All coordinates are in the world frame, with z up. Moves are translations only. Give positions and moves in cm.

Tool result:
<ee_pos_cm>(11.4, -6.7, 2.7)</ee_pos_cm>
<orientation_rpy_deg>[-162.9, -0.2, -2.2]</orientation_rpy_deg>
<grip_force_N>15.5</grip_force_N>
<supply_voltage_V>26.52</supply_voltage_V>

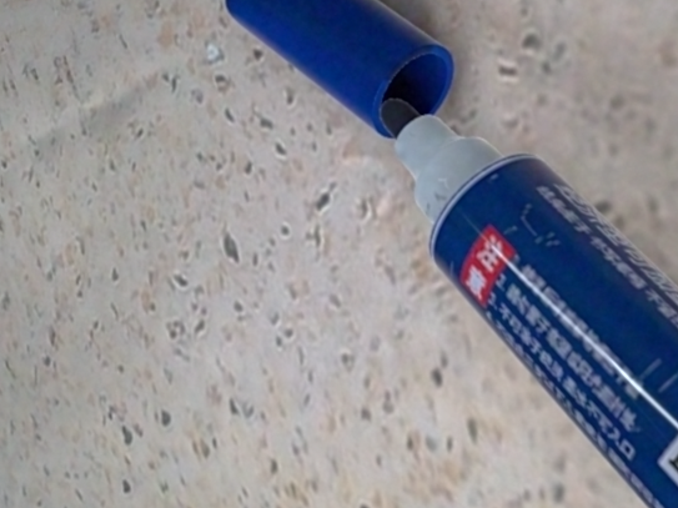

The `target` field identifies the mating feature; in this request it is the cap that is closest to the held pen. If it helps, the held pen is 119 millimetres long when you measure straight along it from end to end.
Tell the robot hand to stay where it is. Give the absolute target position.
(11.4, -6.7, 2.7)
